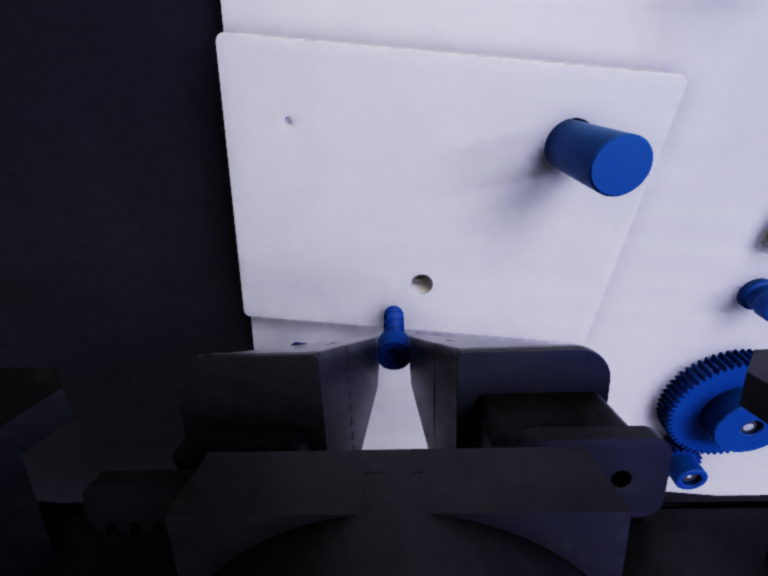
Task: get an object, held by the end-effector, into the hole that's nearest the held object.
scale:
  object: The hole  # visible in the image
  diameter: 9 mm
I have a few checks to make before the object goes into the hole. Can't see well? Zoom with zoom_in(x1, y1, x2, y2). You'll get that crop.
zoom_in(360, 240, 490, 370)
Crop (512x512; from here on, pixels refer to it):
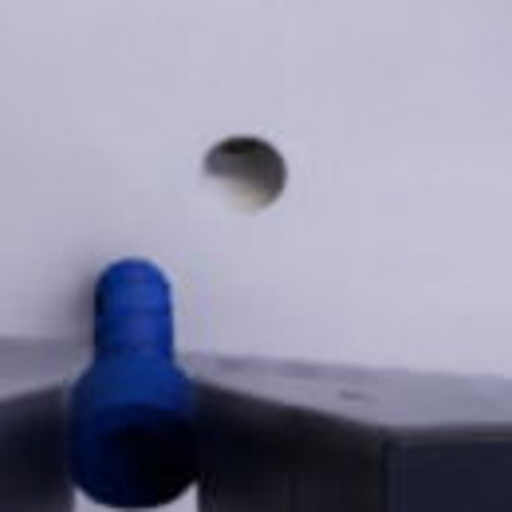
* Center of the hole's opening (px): (242, 176)
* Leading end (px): (133, 290)
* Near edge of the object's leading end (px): (130, 257)
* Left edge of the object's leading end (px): (94, 292)
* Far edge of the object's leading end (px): (135, 323)
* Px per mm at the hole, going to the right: 9.6
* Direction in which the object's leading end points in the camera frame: [0.02, -0.47, 0.88]
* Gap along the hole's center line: 0.0036 m
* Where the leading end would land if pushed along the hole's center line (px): (133, 273)
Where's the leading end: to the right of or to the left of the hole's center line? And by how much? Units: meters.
Left, 0.0120 m
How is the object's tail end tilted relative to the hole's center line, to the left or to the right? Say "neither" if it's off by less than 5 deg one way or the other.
neither
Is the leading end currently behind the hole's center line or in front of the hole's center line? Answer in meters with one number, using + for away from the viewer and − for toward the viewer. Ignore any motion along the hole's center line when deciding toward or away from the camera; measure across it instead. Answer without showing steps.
0.0113
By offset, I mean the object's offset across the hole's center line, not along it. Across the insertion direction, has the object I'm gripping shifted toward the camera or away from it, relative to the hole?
It has shifted away from the camera.
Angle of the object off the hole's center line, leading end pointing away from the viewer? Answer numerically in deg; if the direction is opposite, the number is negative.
0
